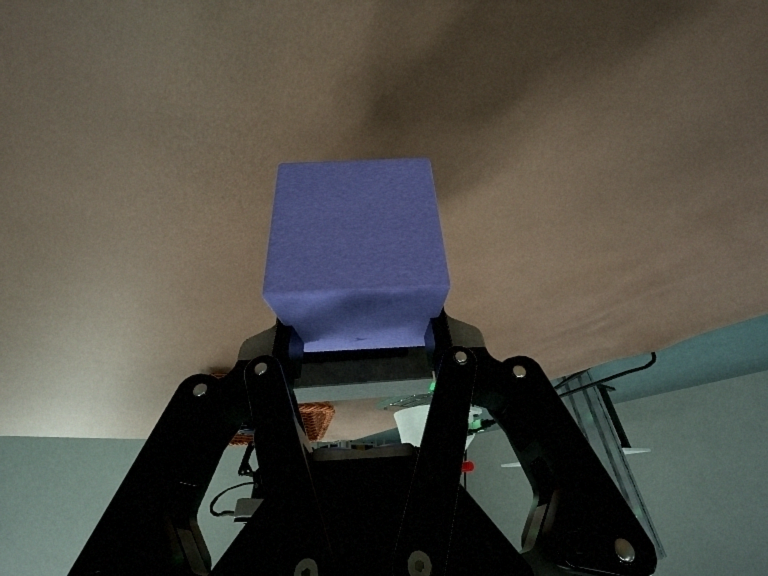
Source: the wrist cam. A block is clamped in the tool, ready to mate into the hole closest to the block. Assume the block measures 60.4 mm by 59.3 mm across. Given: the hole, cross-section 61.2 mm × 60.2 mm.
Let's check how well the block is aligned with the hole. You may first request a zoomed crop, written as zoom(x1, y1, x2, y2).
zoom(240, 160, 520, 440)
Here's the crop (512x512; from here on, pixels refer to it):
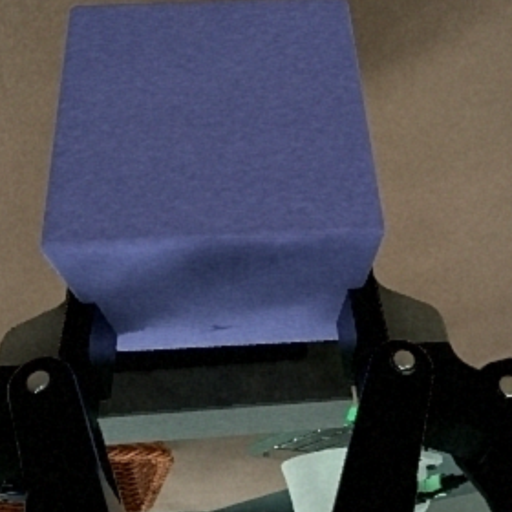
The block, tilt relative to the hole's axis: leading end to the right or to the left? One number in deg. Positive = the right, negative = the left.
0
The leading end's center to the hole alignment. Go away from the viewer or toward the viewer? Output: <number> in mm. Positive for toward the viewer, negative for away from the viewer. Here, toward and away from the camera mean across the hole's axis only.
-3.7
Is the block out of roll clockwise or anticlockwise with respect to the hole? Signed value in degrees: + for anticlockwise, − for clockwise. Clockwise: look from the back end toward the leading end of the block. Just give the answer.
-1
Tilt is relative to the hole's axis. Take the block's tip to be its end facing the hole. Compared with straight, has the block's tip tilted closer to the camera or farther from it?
Farther from the camera.
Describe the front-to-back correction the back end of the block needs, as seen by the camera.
Leaning away from the camera
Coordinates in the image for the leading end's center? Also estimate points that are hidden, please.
(227, 245)
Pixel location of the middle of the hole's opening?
(202, 274)
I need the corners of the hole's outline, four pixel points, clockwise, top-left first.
(111, 203), (289, 191), (308, 358), (97, 373)
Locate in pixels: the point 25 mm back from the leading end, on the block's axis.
(222, 202)
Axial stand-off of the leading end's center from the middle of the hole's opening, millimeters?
20.7 mm
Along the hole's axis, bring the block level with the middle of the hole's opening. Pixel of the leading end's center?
(231, 279)
